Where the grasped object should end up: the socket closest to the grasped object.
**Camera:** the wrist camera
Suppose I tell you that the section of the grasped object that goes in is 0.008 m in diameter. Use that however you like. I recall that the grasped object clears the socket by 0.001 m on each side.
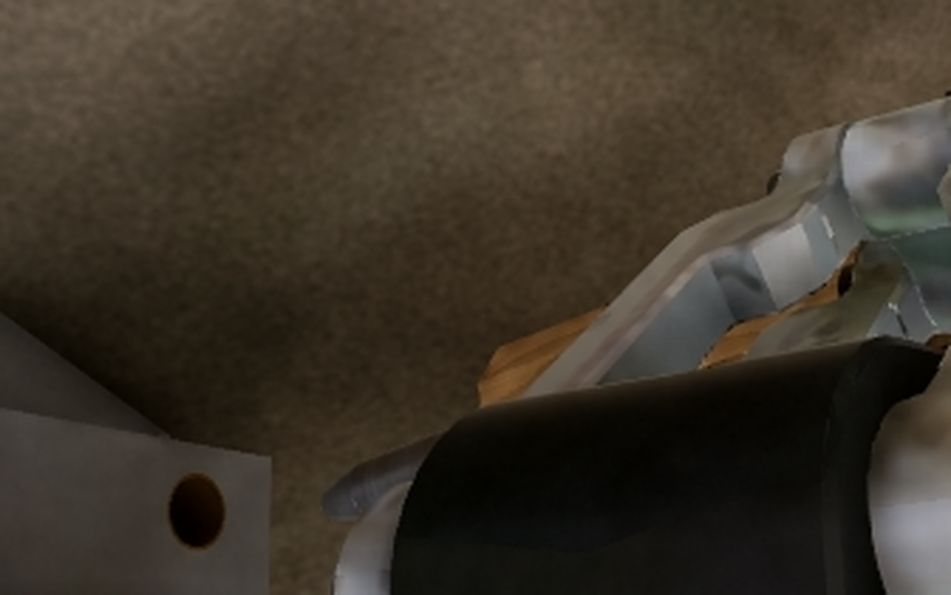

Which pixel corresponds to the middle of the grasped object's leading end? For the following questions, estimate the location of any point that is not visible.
(329, 504)

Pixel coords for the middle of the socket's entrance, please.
(197, 511)

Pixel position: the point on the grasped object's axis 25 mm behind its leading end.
(487, 444)

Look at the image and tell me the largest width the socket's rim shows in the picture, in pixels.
70

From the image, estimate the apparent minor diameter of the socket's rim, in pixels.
53

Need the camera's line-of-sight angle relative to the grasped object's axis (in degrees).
56

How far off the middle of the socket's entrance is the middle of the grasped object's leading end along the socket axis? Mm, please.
23.9 mm

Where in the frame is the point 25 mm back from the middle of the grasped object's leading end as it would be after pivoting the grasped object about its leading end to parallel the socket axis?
(484, 450)

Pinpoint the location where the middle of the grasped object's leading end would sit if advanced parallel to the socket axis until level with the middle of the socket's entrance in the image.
(186, 554)

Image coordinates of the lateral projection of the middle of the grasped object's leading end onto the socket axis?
(336, 461)

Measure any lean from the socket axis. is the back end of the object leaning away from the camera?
yes

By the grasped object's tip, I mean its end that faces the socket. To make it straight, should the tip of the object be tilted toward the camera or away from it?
The tip should be tilted 3° away from the camera.

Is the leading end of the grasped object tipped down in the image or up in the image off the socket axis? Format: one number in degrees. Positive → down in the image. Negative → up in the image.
1

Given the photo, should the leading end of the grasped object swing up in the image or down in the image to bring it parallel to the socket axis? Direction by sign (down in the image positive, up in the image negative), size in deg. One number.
-1

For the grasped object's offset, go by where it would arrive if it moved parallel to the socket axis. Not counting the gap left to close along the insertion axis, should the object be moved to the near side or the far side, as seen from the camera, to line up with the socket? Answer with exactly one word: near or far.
far

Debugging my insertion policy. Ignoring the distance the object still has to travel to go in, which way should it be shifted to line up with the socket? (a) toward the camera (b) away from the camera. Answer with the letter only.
b

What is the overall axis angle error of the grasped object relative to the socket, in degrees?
3
